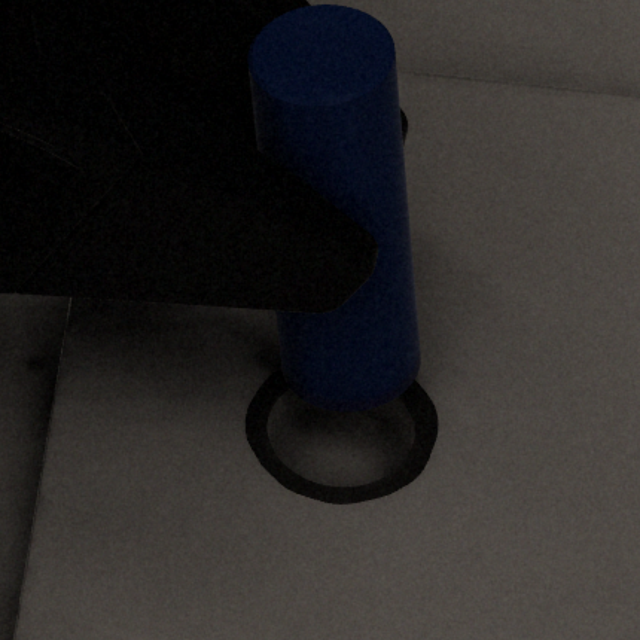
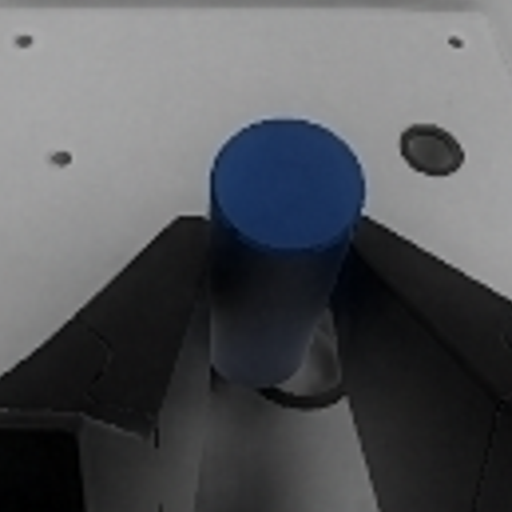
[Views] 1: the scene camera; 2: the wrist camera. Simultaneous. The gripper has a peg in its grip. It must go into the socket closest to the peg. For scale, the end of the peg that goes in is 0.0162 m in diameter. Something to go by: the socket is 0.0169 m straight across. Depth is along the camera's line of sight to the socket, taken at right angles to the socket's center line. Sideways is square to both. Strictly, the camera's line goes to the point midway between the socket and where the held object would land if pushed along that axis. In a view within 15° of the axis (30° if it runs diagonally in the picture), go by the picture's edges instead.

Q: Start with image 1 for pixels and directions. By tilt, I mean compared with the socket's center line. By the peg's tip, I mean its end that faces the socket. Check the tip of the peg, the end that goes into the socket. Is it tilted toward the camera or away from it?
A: Toward the camera
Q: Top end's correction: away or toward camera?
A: toward
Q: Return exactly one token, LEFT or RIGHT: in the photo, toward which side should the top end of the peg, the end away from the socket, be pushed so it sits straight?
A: RIGHT
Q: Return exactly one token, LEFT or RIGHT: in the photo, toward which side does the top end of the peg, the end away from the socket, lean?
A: LEFT
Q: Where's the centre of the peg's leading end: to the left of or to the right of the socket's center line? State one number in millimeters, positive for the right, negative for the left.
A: 0.6
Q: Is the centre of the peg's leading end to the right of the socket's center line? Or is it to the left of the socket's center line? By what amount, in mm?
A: 0.6 mm right
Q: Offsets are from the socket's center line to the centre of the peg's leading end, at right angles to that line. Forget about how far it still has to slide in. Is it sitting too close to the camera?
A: No
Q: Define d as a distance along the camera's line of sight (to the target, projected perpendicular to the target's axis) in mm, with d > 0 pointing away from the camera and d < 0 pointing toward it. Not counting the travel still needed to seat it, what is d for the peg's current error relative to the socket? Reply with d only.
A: 7.4
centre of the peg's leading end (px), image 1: (351, 363)
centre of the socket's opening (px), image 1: (341, 427)
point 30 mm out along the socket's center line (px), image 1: (355, 263)
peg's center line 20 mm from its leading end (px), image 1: (339, 241)
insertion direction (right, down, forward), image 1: [-0.04, 0.61, 0.79]
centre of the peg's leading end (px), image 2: (256, 338)
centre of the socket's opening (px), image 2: (301, 344)
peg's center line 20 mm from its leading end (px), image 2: (266, 290)
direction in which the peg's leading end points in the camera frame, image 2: [-0.02, 0.57, 0.82]
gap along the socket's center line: 2.5 mm
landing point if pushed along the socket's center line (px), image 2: (254, 345)
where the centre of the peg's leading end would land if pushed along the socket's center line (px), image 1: (350, 377)
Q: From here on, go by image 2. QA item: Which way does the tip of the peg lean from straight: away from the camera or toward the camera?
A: The tip leans 9° away from the camera.
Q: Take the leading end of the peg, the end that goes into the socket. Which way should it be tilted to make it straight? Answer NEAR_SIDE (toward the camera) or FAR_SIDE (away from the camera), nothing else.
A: NEAR_SIDE
